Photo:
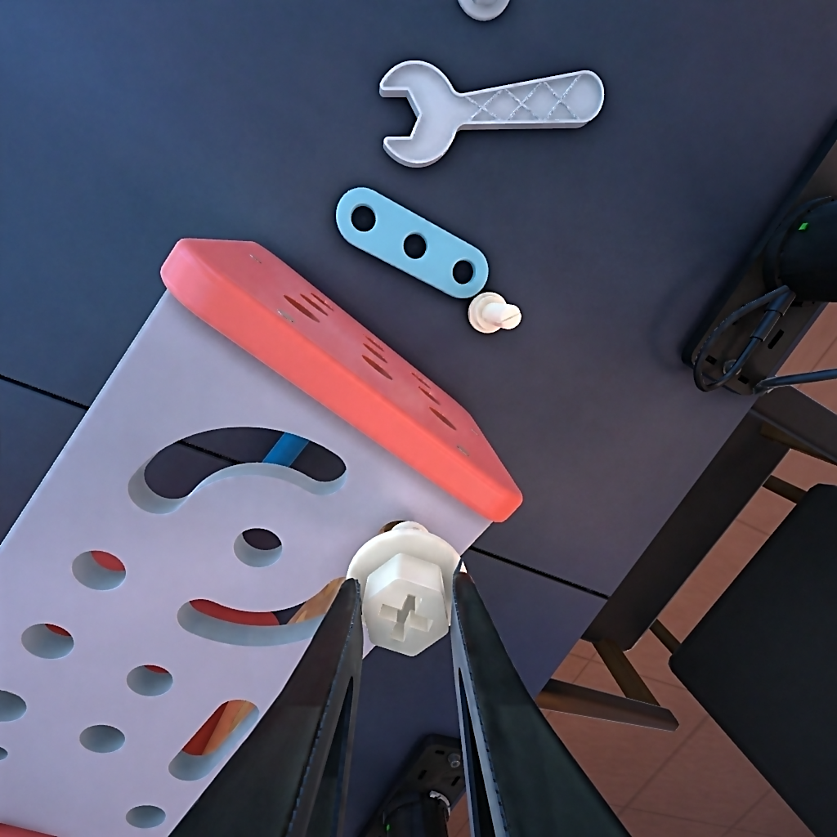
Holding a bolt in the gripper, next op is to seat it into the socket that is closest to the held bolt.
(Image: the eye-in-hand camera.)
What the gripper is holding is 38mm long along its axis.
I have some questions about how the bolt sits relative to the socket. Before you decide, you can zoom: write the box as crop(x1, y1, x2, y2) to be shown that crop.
crop(280, 470, 530, 720)
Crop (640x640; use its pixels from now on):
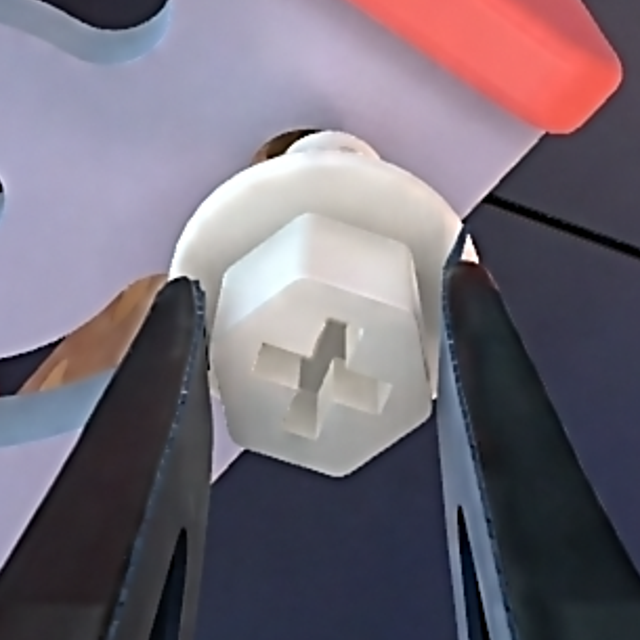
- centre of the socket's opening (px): [303, 178]
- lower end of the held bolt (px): [328, 171]
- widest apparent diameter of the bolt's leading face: 98 px
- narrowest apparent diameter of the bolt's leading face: 89 px
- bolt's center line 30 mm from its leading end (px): [320, 324]
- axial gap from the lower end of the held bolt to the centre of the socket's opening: 0.0044 m
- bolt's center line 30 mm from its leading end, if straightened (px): [356, 348]
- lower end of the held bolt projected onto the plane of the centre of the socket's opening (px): [325, 152]
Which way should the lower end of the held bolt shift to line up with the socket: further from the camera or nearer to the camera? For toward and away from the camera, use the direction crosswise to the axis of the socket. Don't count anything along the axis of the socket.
further
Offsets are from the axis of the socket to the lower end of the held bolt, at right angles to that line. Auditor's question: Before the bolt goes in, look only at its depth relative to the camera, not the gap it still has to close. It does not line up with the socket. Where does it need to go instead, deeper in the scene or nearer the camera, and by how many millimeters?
Deeper in the scene, 3.6 mm
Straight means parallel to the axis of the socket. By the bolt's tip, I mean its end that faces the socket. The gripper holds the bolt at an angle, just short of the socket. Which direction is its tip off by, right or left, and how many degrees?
Right, 6 degrees
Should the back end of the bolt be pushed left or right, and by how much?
Right, 6°
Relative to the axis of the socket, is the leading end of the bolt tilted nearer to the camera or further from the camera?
further
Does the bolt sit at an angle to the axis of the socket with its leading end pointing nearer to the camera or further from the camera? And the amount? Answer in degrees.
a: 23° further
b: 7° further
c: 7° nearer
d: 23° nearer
b
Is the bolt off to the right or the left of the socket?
It's off to the right.
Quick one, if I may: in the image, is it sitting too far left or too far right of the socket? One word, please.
right
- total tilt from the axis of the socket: 9°
